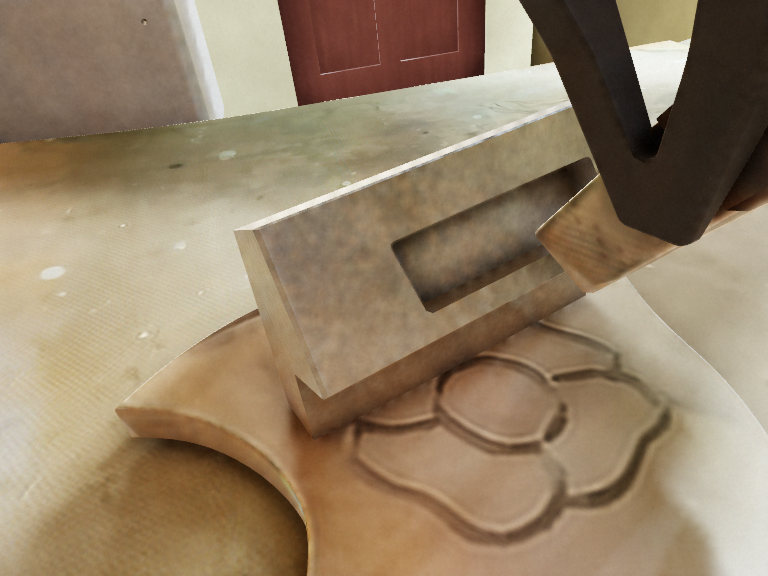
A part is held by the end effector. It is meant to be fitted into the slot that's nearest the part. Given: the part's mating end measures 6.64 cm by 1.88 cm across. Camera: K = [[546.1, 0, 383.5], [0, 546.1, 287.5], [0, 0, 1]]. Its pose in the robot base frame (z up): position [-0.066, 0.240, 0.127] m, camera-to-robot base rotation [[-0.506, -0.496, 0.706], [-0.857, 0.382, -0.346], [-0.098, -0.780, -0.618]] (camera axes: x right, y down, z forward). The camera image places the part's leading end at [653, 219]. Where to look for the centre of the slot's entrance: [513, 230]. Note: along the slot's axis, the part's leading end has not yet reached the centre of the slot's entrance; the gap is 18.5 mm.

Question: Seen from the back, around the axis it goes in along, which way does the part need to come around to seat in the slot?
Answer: Counterclockwise

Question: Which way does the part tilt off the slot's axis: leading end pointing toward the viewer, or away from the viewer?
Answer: away

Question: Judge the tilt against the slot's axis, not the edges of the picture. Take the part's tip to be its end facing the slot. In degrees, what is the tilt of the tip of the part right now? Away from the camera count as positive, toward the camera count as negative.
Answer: +9°

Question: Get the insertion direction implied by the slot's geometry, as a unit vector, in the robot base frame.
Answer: [0.89, 0.00, -0.45]

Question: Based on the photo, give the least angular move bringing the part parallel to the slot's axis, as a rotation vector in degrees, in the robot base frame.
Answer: [0, -26, 0]

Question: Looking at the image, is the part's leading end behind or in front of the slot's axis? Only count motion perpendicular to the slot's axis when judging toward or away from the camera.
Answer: behind

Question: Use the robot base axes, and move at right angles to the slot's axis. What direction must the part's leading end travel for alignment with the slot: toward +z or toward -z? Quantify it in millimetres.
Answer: +z, 6 mm

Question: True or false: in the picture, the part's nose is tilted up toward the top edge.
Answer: False

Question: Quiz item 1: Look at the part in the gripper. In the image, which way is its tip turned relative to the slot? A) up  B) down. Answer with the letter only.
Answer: B

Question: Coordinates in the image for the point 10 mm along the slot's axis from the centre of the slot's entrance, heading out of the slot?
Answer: [539, 230]

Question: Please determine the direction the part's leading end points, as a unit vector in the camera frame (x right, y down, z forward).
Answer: [-0.23, 0.32, 0.92]

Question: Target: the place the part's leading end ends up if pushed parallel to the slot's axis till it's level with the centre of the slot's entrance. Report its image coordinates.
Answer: [597, 220]
